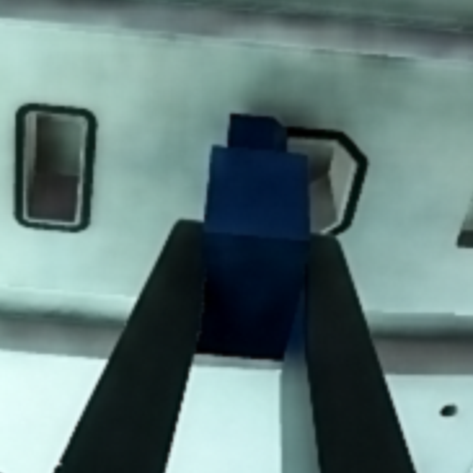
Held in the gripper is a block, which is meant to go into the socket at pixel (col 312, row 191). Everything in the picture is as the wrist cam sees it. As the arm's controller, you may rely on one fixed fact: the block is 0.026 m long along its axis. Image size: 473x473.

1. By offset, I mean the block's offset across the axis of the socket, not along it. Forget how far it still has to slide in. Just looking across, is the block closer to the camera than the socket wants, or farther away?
closer

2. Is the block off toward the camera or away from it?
toward

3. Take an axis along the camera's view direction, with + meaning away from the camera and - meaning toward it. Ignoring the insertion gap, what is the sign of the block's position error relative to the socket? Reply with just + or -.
-

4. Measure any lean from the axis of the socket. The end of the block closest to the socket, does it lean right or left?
It leans right.

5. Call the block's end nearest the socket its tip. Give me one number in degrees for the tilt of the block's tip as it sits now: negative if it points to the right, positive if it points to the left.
-5°

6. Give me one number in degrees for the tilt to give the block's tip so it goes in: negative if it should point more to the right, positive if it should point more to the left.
+5°

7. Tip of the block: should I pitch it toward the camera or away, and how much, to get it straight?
Toward, 2°

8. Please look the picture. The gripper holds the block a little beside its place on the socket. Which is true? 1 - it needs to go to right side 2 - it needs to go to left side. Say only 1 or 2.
1
